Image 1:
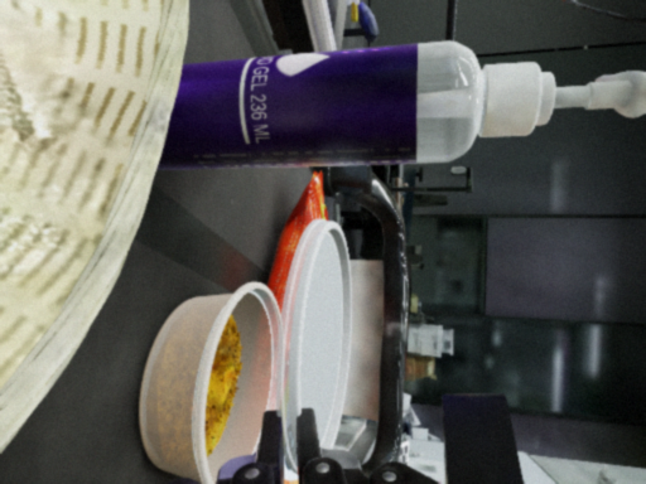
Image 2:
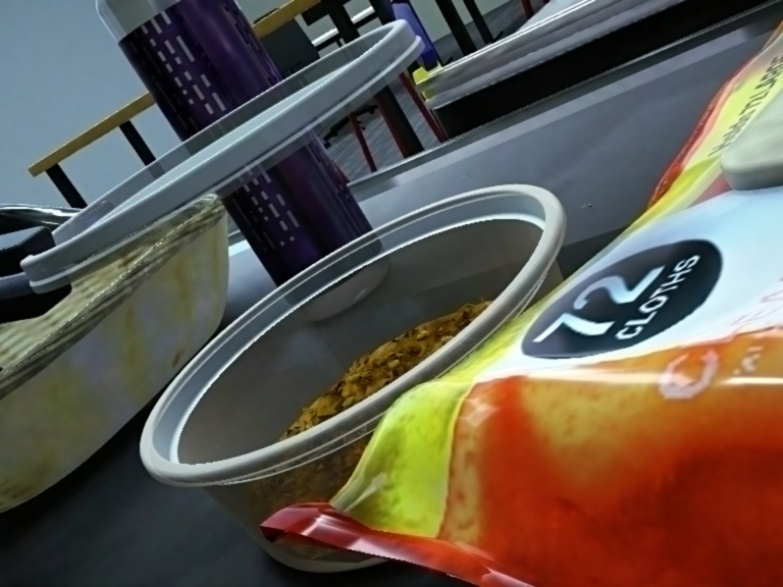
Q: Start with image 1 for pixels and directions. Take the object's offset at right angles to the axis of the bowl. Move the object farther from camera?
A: Yes
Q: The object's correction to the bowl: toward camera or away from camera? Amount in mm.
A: Away from camera, 26.6 mm.
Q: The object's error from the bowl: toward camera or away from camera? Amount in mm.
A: Toward camera, 26.6 mm.
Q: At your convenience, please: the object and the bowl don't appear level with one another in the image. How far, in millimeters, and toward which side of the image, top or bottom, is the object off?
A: Toward the top, 26.9 mm
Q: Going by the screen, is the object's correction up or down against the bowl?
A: The correction is down on the screen.
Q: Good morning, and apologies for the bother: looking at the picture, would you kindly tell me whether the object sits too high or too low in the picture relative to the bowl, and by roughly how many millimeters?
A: Too high, by 26.9 mm
